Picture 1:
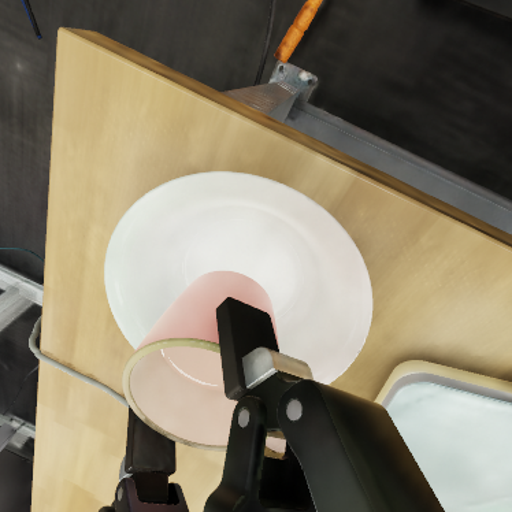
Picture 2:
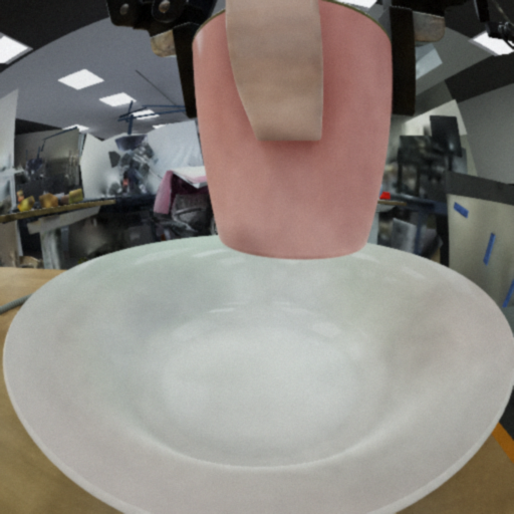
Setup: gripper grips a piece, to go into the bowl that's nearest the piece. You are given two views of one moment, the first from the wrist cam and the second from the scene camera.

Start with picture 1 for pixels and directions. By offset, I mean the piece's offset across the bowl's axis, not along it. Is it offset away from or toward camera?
Toward

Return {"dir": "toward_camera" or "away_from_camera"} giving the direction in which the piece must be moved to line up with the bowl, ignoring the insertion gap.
{"dir": "away_from_camera"}

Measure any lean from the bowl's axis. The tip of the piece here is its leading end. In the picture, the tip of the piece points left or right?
left

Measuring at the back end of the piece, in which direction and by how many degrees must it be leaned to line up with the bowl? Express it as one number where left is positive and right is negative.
+3°

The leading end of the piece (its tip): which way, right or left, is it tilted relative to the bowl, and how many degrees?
Left, 3°
